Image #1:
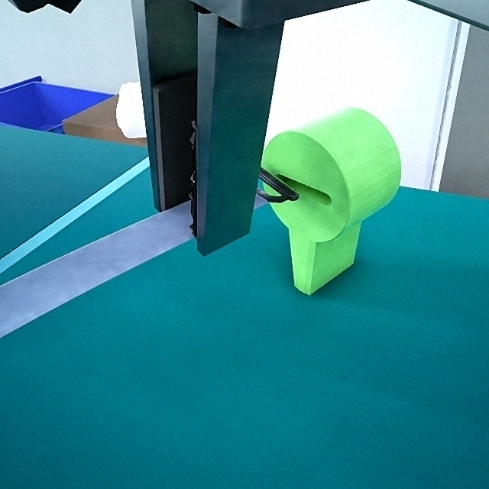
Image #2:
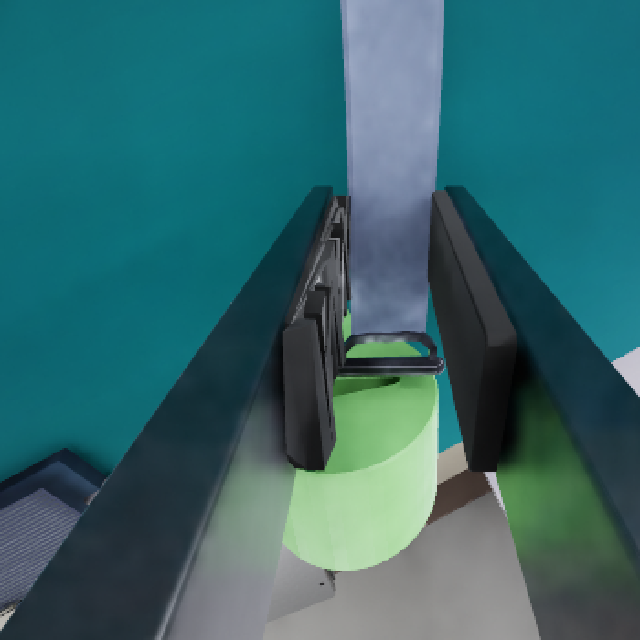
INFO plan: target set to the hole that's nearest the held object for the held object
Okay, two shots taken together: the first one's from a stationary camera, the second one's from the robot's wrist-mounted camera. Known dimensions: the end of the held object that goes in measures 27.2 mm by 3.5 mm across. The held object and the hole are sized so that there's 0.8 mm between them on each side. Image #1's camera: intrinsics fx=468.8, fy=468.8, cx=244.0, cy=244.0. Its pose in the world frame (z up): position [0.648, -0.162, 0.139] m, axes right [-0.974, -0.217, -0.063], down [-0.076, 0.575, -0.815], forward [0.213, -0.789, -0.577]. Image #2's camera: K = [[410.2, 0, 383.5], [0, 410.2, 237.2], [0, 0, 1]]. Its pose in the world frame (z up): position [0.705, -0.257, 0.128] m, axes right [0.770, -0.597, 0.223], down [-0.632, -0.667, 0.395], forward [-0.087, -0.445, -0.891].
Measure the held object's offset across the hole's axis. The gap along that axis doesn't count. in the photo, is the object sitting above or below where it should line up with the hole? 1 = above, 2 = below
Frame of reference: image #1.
1
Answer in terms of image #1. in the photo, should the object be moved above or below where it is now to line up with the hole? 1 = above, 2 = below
2
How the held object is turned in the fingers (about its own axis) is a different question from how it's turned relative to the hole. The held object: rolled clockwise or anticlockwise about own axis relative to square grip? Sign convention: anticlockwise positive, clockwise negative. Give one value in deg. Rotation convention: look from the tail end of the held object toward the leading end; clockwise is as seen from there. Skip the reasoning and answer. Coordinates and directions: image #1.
-1
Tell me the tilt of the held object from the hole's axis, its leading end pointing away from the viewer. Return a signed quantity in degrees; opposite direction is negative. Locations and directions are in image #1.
-1
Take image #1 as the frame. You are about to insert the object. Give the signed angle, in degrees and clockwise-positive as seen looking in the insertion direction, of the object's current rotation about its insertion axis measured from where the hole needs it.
+13°
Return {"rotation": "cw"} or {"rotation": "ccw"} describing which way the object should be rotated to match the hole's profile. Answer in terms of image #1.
{"rotation": "ccw"}
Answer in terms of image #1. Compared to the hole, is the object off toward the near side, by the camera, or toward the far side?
Toward the far side, 7 mm.
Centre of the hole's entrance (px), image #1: (301, 189)
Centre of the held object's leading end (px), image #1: (276, 178)
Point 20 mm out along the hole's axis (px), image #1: (263, 209)
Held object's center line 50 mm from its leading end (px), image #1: (170, 232)
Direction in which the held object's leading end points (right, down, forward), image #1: [0.74, -0.43, 0.51]
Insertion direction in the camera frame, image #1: [0.74, -0.43, 0.52]
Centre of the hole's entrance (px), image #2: (343, 386)
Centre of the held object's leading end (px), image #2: (387, 374)
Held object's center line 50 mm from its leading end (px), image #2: (377, 168)
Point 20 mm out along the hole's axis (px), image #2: (335, 318)
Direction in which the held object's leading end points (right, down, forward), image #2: [0.04, 0.91, 0.40]
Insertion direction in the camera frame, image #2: [0.04, 0.91, 0.41]
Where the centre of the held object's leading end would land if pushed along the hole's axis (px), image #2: (387, 384)
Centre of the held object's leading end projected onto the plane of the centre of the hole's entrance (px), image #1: (281, 175)
